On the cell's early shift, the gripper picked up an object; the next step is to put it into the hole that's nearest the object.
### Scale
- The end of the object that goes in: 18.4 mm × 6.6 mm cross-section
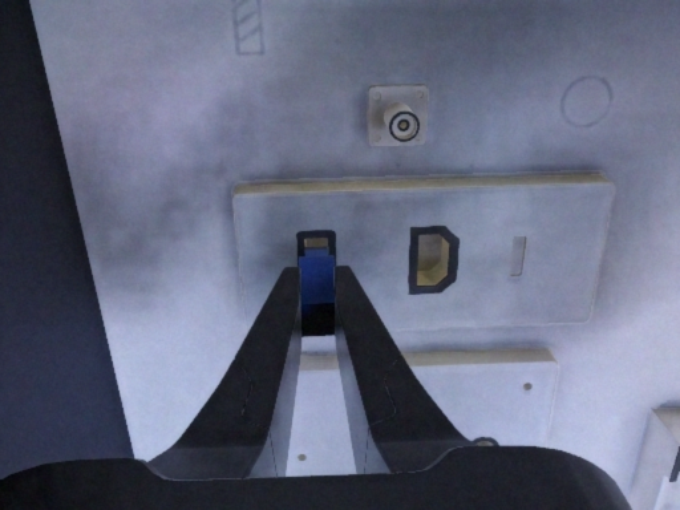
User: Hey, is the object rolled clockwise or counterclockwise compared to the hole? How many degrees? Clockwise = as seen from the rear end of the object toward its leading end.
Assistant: Counterclockwise, 1 degree

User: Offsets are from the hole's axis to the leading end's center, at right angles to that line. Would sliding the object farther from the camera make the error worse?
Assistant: No

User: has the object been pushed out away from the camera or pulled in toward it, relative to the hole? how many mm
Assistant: pulled in toward the camera, 2.8 mm

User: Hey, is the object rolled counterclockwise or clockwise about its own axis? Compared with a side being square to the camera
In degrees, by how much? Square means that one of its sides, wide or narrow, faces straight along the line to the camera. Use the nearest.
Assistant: Counterclockwise, 2 degrees

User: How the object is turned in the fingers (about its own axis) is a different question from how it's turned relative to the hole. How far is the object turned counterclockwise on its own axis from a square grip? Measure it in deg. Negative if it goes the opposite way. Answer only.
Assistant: +2

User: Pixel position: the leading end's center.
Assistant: [317, 274]

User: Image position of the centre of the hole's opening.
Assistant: [317, 266]

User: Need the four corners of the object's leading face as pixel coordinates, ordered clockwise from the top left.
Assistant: [304, 247], [327, 246], [330, 301], [308, 302]

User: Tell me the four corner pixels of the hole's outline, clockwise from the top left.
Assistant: [304, 238], [328, 237], [330, 292], [307, 293]

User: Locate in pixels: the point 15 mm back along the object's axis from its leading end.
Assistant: [318, 299]

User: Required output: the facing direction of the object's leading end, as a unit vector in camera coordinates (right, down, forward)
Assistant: [-0.05, -0.42, 0.91]

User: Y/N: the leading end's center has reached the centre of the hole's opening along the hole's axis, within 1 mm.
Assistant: No

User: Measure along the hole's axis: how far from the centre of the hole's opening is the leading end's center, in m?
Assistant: 0.0119 m

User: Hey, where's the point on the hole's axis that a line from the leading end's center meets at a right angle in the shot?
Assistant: [317, 283]

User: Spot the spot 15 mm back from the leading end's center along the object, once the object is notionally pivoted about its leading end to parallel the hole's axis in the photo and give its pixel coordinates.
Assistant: [317, 299]

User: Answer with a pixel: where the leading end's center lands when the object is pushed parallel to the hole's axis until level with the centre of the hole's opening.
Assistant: [318, 258]
